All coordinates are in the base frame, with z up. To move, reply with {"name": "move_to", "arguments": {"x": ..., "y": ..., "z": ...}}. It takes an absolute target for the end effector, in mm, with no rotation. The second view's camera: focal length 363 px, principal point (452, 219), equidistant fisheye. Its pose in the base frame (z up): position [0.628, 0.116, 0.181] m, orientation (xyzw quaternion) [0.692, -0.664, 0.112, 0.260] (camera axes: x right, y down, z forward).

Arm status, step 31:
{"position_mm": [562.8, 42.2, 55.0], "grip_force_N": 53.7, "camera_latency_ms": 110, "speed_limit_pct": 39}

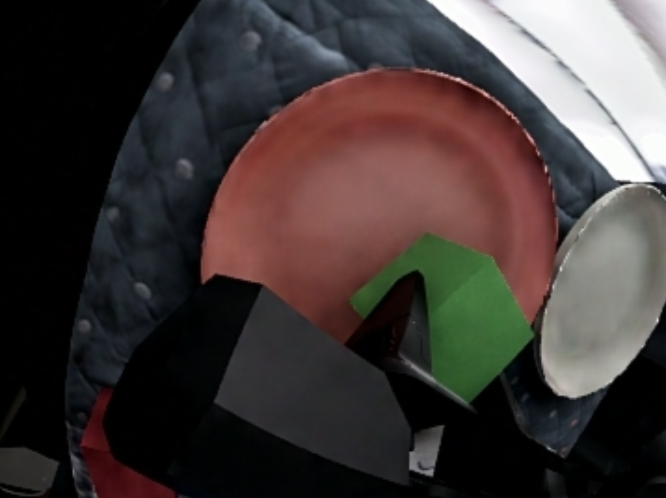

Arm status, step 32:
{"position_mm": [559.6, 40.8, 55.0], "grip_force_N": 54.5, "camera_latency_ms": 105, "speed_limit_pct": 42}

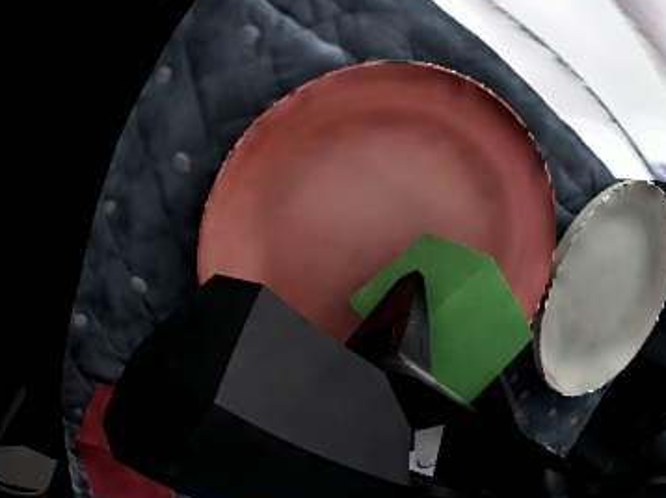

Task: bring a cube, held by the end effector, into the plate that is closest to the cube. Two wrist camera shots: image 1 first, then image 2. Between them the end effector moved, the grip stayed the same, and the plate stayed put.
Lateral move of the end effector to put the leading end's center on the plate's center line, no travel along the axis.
{"name": "move_to", "arguments": {"x": 574.3, "y": 43.2, "z": 55.0}}

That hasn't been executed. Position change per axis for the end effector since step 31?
[-3.2, -1.4, 0.0]

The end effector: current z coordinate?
55.0 mm

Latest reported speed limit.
42%
